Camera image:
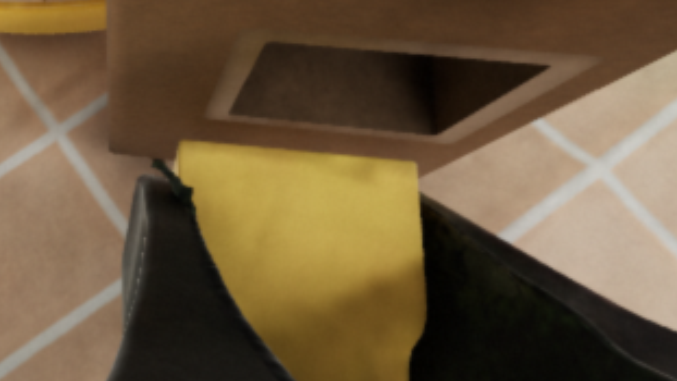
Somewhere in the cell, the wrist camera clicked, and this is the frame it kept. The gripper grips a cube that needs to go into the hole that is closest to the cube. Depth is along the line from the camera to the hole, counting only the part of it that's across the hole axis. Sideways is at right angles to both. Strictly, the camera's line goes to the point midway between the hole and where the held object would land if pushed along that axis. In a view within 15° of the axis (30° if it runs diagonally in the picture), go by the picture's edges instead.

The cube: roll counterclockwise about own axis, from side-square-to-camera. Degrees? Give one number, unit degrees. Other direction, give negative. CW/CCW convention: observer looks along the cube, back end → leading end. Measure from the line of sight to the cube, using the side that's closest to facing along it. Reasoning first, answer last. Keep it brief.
Across its leading end, its midline runs from (175, 157) to (382, 176)
Square to the camera, that would run from (175, 159) to (385, 174)
So it's rolled about 9° clockwise
Answer: -9
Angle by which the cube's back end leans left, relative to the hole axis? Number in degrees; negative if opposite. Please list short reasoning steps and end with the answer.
Leading end at (275, 166)
20 mm back along its center line: (273, 286)
If it were straight, that would be at (274, 286)
The difference has a component of 0.9 px left
At about 6.53 px/mm, that's 0.9 / 6.53 = 0.1 mm
Its back end leans asin(0.1 / 20) = 0° that way
Answer: 0
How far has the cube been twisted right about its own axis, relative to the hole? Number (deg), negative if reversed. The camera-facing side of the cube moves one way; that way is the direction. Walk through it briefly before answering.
Across its leading end, its midline runs from (175, 157) to (382, 176)
Matched to the hole, that would run from (175, 156) to (380, 177)
So it's rolled about 2° left
Answer: -2
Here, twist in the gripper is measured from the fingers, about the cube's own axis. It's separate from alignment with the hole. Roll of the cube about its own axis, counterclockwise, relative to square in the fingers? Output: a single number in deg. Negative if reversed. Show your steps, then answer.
Across its leading end, its midline runs from (175, 157) to (382, 176)
Square in the fingers, that would run from (178, 153) to (373, 179)
So it's rolled about 13° counterclockwise
Answer: 13
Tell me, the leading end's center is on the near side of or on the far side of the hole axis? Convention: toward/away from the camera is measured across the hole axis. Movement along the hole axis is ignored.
far side
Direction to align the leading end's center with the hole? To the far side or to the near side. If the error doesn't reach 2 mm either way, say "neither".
near side
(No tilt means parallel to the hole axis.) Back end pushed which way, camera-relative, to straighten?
Toward the camera.
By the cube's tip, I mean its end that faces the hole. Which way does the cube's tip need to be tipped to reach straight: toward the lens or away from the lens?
Away from the lens, by 4°.
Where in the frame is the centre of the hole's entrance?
(361, 94)
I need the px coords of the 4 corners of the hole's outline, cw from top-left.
(266, 41), (556, 63), (436, 135), (226, 115)
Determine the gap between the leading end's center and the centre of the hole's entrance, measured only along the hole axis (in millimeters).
10.7 mm
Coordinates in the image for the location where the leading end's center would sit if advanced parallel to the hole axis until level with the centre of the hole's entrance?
(275, 108)
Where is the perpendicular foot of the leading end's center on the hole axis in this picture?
(363, 159)
